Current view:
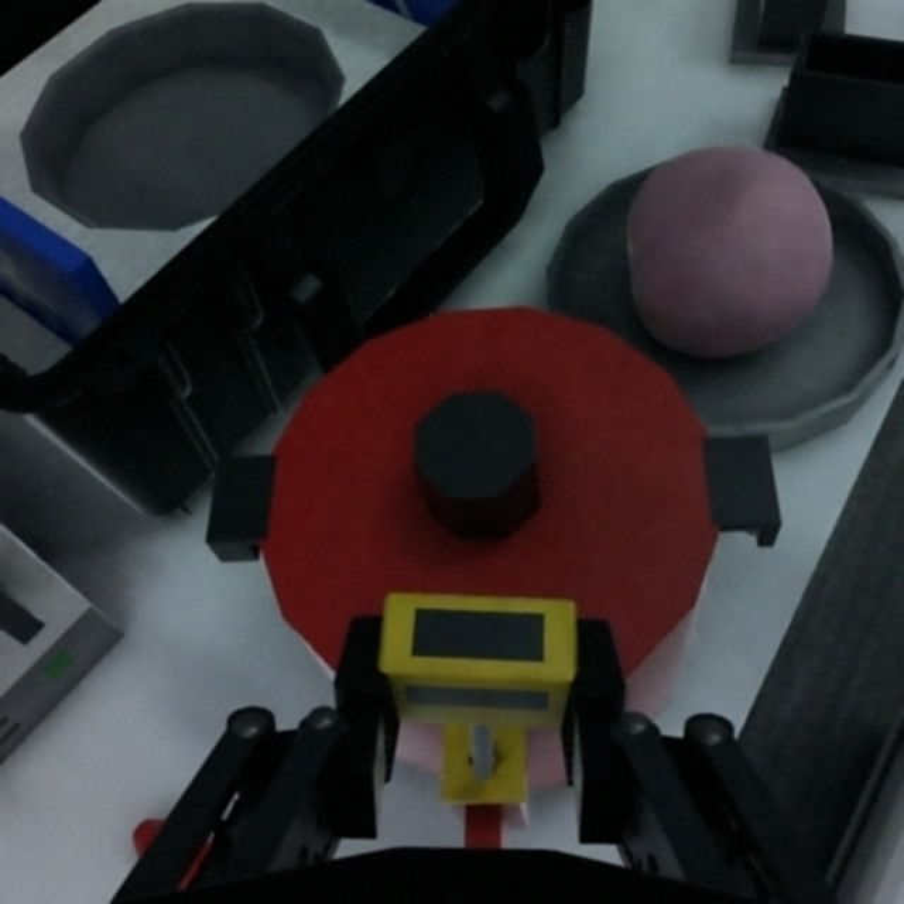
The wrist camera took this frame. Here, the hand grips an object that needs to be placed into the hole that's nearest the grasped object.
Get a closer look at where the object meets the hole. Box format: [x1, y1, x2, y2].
[390, 700, 540, 850]
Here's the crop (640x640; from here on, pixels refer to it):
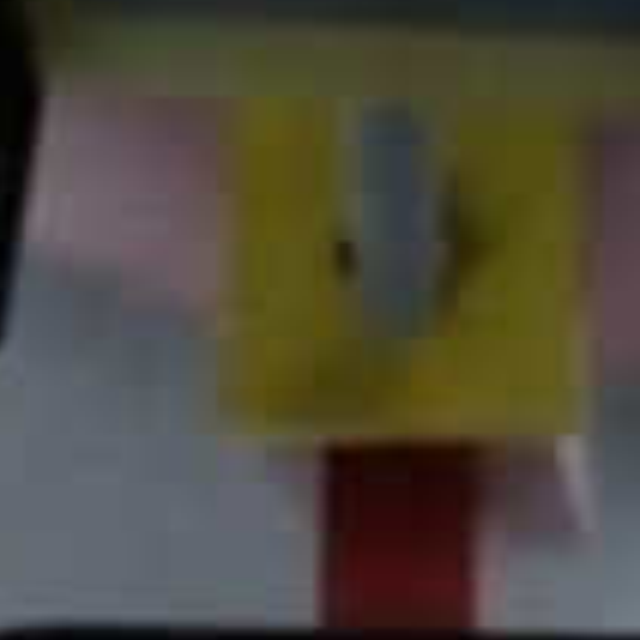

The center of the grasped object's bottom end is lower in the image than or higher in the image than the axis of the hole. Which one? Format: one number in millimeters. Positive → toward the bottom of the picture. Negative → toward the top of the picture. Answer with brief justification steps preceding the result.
Bottom at x=398, y=336, hole at x=400, y=245
Gap along the axis ≈ 1.8 mm
Pushed straight in, it lands at x=402, y=344
Its miss has a component of 98.3 px toward the bottom of the picture
Scale that way ≈ 20.33 px/mm
Offset = 98.3 / 20.33 = 4.8 mm
So: 4.8

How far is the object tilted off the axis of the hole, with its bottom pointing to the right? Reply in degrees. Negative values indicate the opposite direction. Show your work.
Bottom at x=398, y=336
30 mm back along its center line: x=392, y=129
If it were straight, that would be at x=334, y=184
The difference has a component of 57.7 px to the right
At about 22.72 px/mm, that's 57.7 / 22.72 = 2.5 mm
Its top leans asin(2.5 / 30) = 5° that way, so its bottom points to the left
So: -5

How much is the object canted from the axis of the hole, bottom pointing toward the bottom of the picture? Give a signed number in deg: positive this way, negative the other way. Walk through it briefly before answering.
Bottom at x=398, y=336
30 mm back along its center line: x=392, y=129
If it were straight, that would be at x=334, y=184
The difference has a component of 54.4 px toward the top of the picture
At about 22.99 px/mm, that's 54.4 / 22.99 = 2.4 mm
Its top leans asin(2.4 / 30) = 5° that way, so its bottom points toward the bottom of the picture
So: 5
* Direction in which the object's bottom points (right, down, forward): [0.04, 0.57, 0.82]
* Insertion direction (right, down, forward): [0.12, 0.50, 0.86]
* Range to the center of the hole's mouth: 22.6 cm
